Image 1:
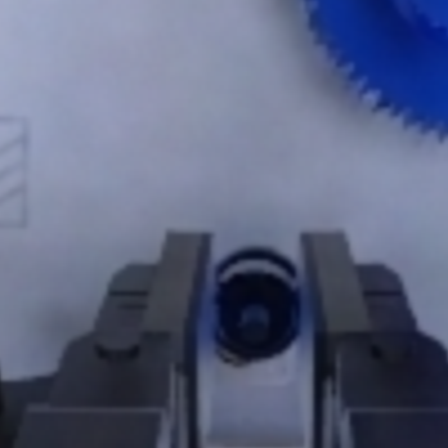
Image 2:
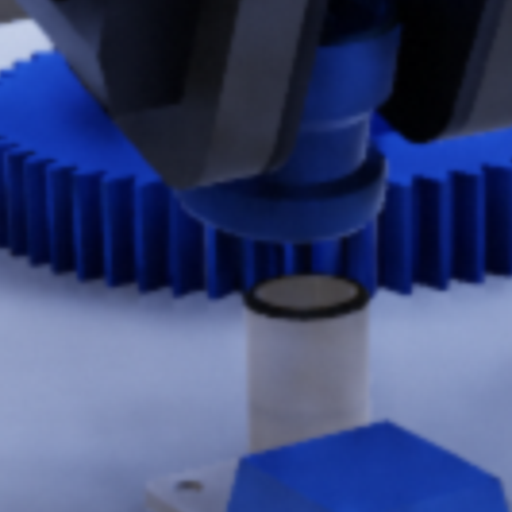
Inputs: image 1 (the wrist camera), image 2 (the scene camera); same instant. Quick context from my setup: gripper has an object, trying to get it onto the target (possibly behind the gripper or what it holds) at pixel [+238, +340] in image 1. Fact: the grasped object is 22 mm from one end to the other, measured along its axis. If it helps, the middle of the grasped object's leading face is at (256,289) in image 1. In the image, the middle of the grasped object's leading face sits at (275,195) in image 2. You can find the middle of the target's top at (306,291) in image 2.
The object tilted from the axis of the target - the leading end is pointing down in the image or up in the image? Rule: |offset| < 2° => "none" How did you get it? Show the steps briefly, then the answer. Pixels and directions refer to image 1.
Leading end at (256,289)
20 mm back along its center line: (254,326)
If it were straight, that would be at (253,293)
The difference has a component of 33.2 px down in the image
At about 7.25 px/mm, that's 33.2 / 7.25 = 4.6 mm
Its tail end leans asin(4.6 / 20) = 13° that way, so its leading end points up in the image
=> up
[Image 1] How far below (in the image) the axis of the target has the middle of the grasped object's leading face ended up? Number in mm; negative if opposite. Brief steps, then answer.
Leading end at (256,289), target at (238,340)
Gap along the axis ≈ 4.1 mm
Pushed straight on, it lands at (256,288)
Its miss has a component of 51.7 px up in the image
Scale that way ≈ 6.25 px/mm
Offset = 51.7 / 6.25 = 8.3 mm
=> -8.3
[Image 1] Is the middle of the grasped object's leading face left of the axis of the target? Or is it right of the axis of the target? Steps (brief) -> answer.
Leading end at (256,289), target at (238,340)
Gap along the axis ≈ 4.1 mm
Pushed straight on, it lands at (256,288)
Its miss has a component of 18.2 px right
Scale that way ≈ 6.3 px/mm
Offset = 18.2 / 6.3 = 2.9 mm
=> right
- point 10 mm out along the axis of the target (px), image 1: (235,345)
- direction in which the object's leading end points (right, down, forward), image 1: [0.00, -0.08, 1.00]
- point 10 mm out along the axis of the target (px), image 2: (303,148)
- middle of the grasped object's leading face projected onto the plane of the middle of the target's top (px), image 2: (276,251)
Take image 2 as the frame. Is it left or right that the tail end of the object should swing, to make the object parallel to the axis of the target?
left
